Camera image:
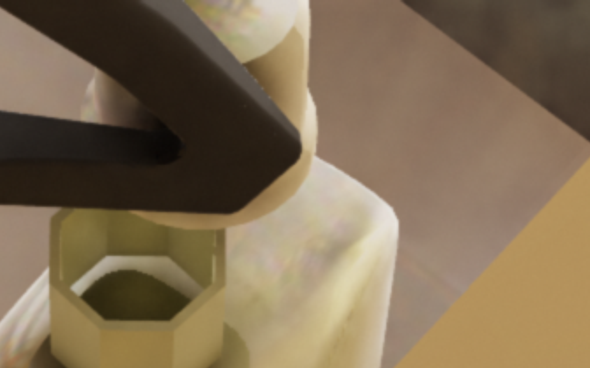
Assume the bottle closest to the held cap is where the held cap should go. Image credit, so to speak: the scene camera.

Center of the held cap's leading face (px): [198, 139]
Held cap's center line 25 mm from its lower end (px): [204, 6]
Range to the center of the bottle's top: 53.7 cm
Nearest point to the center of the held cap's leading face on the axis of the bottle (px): [138, 193]
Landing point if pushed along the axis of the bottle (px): [195, 199]

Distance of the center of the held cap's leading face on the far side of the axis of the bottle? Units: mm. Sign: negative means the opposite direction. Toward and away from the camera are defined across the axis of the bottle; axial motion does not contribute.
8.0

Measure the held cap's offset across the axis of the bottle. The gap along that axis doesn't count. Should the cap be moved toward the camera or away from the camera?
toward the camera

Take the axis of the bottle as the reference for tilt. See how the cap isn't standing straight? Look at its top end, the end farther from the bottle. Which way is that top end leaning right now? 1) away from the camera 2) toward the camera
1
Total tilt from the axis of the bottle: 12°
